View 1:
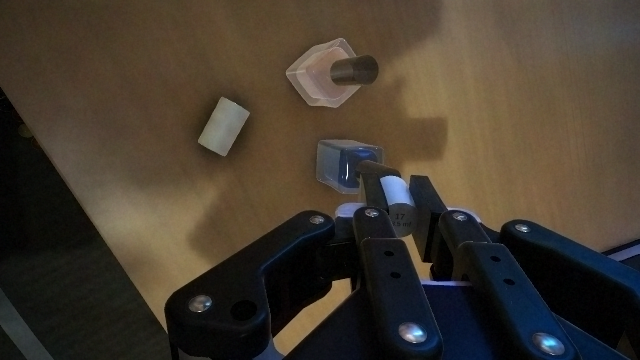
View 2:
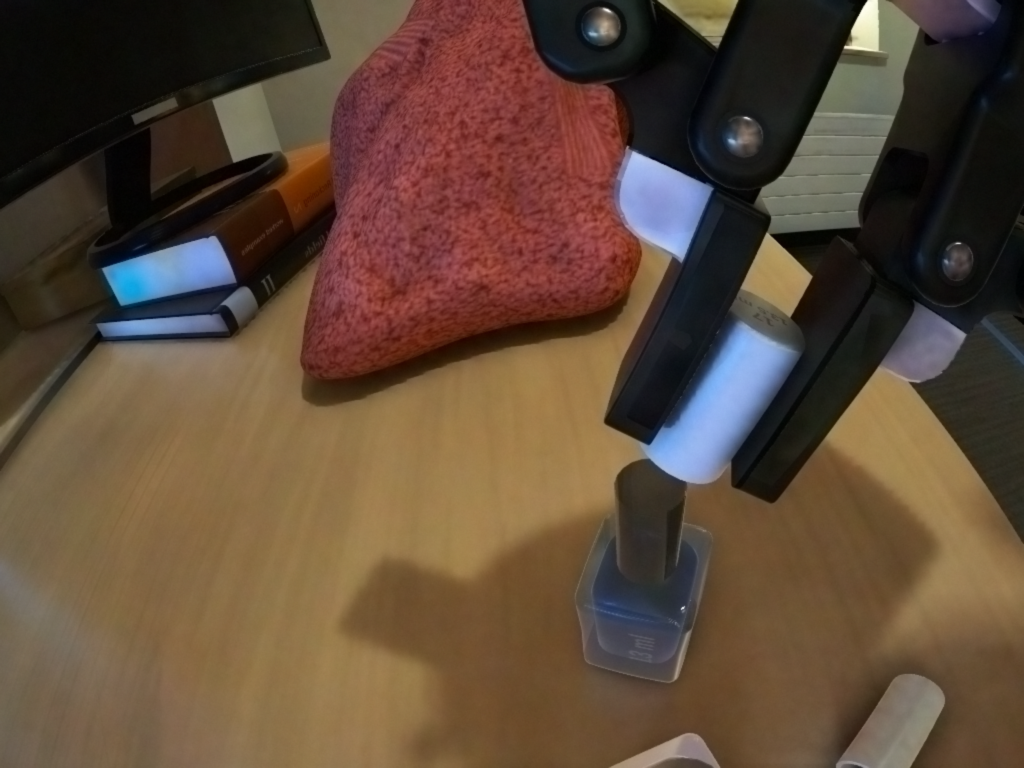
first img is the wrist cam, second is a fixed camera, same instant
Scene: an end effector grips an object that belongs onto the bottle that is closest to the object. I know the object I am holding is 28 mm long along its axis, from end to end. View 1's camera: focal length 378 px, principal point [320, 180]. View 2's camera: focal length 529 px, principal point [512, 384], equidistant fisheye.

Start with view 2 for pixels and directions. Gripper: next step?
Tilt the object's rear end 25° left and 8° towards the camera, pivoting on its leading end. Move the object 5 mm left and 3 mm towards the camera. Then slide it straight on.
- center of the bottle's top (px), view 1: [390, 181]
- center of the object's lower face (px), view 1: [389, 192]
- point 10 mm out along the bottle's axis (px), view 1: [402, 185]
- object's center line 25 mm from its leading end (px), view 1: [398, 217]
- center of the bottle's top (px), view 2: [650, 485]
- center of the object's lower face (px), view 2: [680, 446]
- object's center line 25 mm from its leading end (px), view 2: [754, 327]
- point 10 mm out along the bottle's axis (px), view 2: [651, 446]
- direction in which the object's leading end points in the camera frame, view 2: [-0.28, 0.76, 0.58]
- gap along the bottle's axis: 7 mm
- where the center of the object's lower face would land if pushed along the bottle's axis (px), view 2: [678, 473]
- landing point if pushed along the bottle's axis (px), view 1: [382, 189]
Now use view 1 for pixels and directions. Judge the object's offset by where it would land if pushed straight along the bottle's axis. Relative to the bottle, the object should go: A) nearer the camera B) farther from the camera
B
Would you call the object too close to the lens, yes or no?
Yes
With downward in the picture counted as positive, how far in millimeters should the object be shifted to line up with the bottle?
-5 mm
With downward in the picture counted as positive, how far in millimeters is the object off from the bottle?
+5 mm
